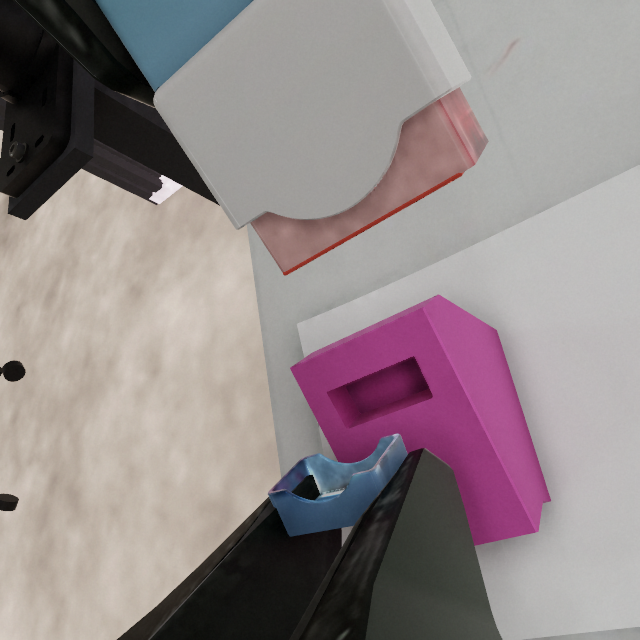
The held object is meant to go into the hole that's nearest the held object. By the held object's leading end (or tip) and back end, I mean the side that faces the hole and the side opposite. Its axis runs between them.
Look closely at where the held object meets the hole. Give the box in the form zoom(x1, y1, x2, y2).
zoom(240, 280, 500, 540)
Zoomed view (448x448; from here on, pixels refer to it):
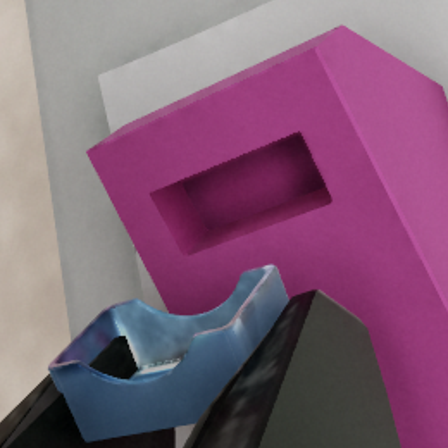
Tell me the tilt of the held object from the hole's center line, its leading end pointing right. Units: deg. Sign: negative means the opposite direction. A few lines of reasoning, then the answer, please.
Leading end at [204, 320]
10 mm back along its center line: [170, 363]
If it were straight, that would be at [170, 364]
The difference has a component of 0.1 px left
At about 8.9 px/mm, that's 0.1 / 8.9 = 0.0 mm
Its back end leans asin(0.0 / 10) = 0° that way
Answer: 0
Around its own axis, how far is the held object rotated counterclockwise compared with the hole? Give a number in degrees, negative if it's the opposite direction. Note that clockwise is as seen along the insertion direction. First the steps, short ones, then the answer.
Across its leading end, its midline runs from [188, 284] to [219, 356]
Matched to the hole, that would run from [186, 285] to [222, 355]
So it's rolled about 4° clockwise
Answer: -4
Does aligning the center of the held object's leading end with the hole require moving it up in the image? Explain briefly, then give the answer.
Leading end at [204, 320], hole at [238, 197]
Gap along the axis ≈ 21.4 mm
Pushed straight in, it lands at [261, 246]
Its miss has a component of 44.8 px down in the image
Scale that way ≈ 6.86 px/mm
Offset = 44.8 / 6.86 = 6.5 mm
Answer: Yes
